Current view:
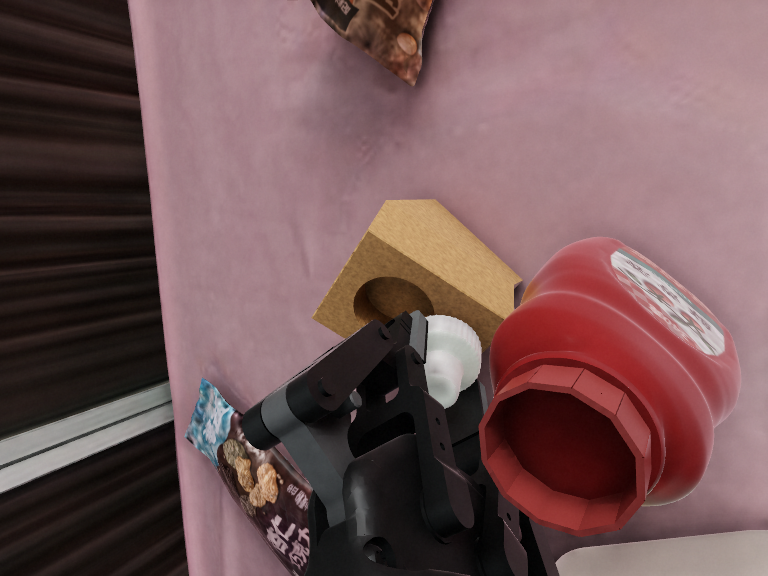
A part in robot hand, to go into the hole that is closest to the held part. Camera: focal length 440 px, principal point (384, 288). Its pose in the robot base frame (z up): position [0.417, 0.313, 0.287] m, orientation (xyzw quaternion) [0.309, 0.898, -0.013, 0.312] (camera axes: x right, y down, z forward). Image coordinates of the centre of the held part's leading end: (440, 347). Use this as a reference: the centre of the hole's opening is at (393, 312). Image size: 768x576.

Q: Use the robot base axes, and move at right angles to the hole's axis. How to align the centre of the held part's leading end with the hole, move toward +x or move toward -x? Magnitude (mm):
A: +x, 3.8 mm
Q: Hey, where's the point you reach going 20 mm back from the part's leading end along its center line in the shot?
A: (437, 373)
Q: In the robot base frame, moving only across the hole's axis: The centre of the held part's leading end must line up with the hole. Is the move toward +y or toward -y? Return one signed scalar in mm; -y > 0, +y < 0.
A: +25.8
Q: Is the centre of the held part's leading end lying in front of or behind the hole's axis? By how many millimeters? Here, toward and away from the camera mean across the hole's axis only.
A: Behind, 10.9 mm
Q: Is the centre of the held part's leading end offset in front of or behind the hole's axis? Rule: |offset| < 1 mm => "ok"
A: Behind
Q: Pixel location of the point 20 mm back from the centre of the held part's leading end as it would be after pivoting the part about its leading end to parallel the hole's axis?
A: (435, 375)
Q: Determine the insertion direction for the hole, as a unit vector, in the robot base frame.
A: [0.00, -0.48, -0.88]
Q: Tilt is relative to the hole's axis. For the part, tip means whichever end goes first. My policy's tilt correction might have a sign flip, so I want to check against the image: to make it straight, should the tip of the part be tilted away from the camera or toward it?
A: The tip should be tilted toward the camera.
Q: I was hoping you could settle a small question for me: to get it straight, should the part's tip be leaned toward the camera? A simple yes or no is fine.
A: Yes
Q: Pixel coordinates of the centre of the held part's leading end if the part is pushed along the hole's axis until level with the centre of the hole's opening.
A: (441, 344)
